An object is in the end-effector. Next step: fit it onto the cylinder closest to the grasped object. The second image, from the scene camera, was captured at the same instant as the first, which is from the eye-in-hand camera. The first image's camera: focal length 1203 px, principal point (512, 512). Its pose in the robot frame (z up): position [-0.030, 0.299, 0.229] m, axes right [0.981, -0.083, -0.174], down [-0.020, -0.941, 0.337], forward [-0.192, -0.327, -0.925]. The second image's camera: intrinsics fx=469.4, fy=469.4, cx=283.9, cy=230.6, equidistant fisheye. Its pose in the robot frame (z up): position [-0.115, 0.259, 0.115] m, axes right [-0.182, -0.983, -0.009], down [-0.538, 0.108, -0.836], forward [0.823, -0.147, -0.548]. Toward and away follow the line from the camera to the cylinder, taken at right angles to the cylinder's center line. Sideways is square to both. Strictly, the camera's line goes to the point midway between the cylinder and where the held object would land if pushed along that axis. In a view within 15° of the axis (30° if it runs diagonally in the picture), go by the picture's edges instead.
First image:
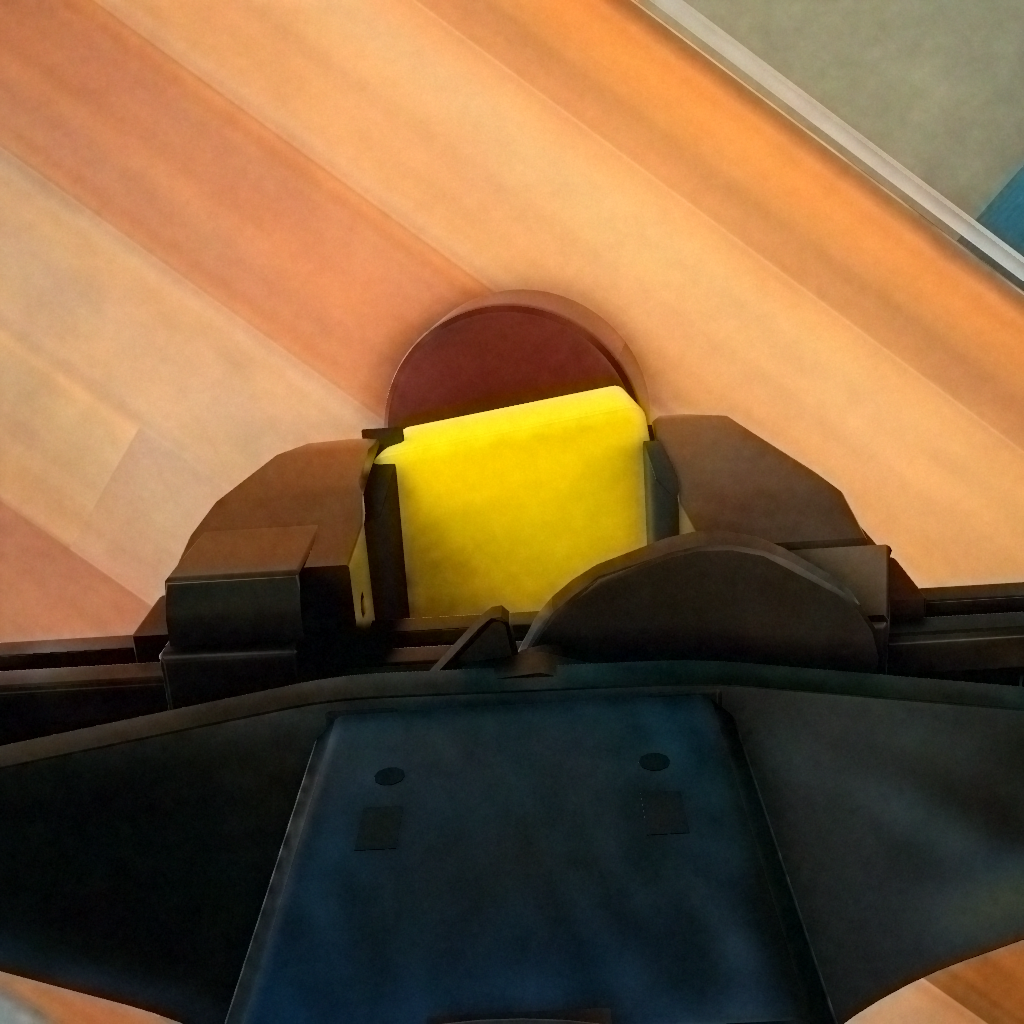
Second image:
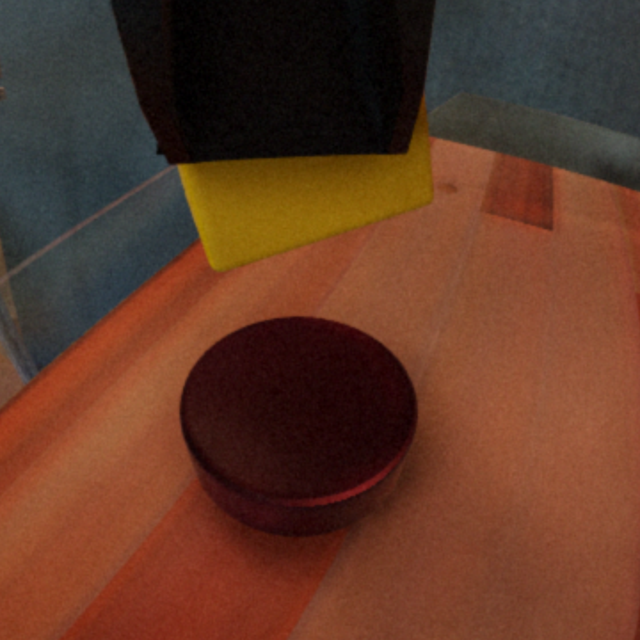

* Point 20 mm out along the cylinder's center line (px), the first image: (485, 477)
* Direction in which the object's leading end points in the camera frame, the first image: [0.02, -0.18, 0.98]
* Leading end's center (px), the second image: (295, 201)
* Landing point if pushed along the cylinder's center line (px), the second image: (294, 356)
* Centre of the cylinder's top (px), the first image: (510, 438)
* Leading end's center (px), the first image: (532, 513)
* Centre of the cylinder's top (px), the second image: (299, 394)
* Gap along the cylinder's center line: 33.0 mm
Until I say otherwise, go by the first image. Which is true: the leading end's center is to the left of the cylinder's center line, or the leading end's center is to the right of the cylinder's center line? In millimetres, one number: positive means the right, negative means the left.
8.0
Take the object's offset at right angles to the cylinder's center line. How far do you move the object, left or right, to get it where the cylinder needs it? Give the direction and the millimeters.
8.0 mm left
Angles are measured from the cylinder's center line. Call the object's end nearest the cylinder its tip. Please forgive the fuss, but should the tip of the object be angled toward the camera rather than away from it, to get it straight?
Yes
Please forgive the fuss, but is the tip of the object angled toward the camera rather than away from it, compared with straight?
No
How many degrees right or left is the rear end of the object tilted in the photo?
3° right.
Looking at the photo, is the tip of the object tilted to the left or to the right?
To the left.
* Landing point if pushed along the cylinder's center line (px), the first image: (565, 442)
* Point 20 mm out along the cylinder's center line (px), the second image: (300, 310)
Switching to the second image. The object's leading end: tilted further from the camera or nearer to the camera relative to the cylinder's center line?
Nearer
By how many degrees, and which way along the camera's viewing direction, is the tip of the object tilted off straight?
8° toward the camera
